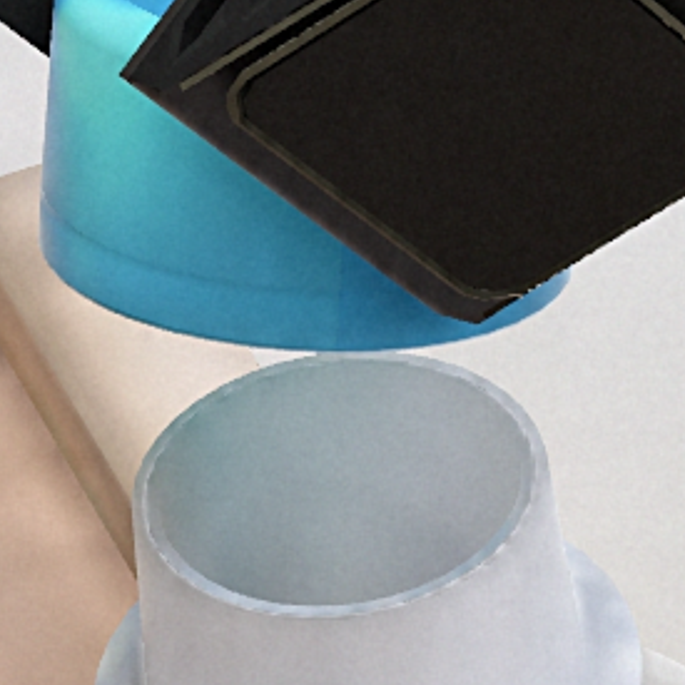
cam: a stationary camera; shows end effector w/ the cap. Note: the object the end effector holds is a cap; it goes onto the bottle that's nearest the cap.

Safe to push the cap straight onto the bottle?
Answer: Not yet. Swing the cap's upper end 10.6° left and 17.1° closer to the camera, pivoting on its leading end. Move the cap 1.9 mm closer to the camera. Then slide it straight on.

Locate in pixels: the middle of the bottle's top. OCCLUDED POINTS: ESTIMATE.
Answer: (339, 483)

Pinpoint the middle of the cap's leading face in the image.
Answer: (305, 255)

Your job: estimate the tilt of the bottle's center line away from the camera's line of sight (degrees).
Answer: 49.5°

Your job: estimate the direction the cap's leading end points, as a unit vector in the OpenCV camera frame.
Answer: [-0.07, 0.94, 0.34]

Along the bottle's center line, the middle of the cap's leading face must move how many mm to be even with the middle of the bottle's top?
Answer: 15.9 mm

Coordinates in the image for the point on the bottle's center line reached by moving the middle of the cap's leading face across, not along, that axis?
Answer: (310, 275)

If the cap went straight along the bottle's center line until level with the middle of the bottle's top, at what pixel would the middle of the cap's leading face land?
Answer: (334, 463)
